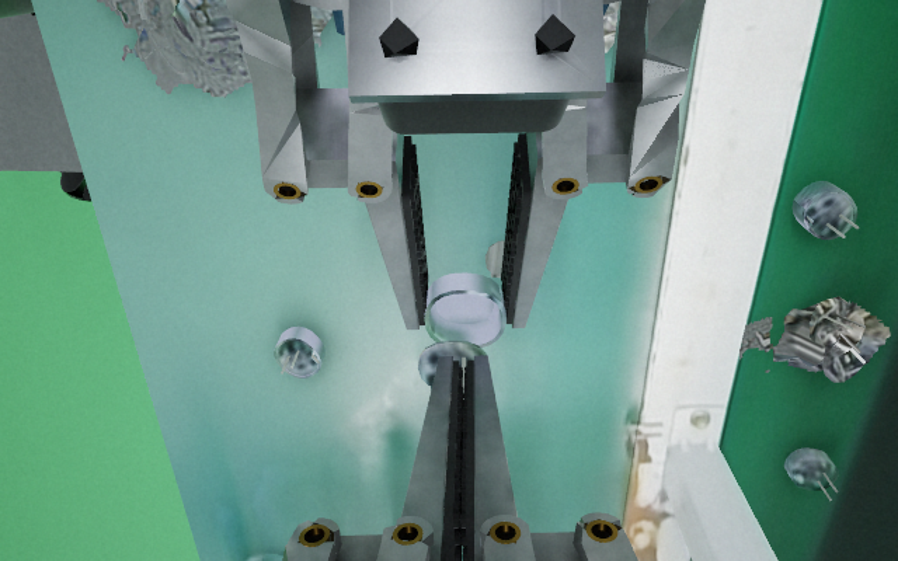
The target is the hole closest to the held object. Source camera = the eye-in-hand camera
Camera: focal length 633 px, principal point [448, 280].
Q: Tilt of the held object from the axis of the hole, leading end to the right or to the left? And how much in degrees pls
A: Right, 1 degree
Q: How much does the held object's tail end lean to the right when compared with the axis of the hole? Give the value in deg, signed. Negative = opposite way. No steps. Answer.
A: -1
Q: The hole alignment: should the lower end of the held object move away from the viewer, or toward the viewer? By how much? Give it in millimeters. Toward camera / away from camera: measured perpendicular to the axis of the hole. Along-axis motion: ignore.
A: Toward, 15.8 mm
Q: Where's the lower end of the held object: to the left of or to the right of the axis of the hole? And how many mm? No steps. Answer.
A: Left, 4.1 mm
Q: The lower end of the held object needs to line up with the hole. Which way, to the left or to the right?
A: Right
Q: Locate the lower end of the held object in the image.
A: [453, 365]
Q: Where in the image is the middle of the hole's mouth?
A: [465, 319]
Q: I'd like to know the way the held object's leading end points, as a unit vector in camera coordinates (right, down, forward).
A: [0.03, -0.47, 0.88]
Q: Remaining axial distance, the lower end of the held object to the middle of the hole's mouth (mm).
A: 3.2 mm
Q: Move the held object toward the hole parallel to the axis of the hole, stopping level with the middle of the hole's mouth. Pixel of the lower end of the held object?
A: [453, 359]
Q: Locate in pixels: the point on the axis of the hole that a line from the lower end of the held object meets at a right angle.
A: [465, 325]
